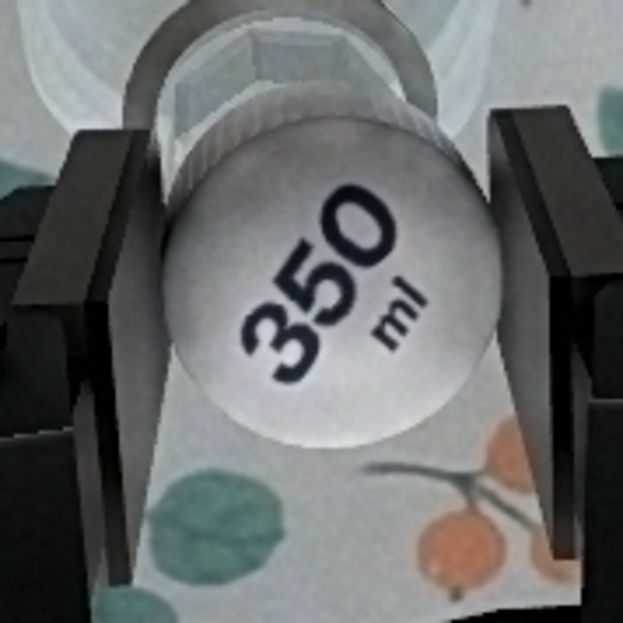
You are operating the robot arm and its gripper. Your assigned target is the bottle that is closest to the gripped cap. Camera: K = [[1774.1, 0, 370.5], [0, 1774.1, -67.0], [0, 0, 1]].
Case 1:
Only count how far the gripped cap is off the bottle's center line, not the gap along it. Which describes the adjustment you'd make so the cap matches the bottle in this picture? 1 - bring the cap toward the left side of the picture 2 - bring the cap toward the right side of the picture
1

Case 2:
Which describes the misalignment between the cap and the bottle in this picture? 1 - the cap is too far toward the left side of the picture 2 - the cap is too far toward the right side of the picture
2

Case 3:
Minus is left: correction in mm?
-2.4 mm

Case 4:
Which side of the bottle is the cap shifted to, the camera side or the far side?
The far side, 1.5 mm.

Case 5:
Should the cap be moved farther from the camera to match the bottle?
No

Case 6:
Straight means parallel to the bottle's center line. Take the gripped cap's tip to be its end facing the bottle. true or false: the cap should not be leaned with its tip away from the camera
true

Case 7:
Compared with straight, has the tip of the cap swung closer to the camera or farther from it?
farther

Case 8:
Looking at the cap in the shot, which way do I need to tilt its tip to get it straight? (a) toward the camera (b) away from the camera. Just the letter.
a
